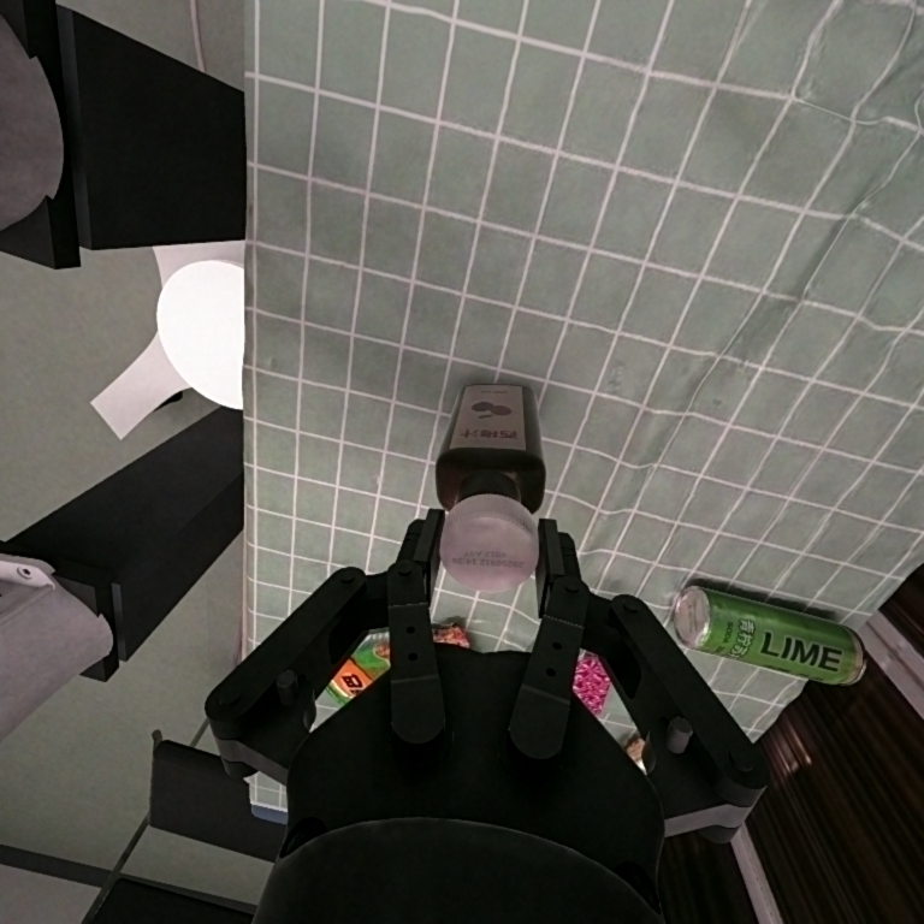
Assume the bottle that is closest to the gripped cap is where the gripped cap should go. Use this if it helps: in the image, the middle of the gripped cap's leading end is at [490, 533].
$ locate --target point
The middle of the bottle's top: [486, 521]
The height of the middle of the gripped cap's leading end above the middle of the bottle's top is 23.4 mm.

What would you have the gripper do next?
Move the gripped cap 2.2 mm left and 10.0 mm to the far side. Then push it straight on.
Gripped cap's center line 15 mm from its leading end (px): [488, 555]
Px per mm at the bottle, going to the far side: 1.7
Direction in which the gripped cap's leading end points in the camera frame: [0.10, -0.46, 0.88]
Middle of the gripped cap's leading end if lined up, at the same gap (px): [483, 551]
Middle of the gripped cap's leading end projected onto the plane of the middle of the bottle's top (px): [492, 504]
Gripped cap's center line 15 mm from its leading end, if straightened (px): [488, 556]
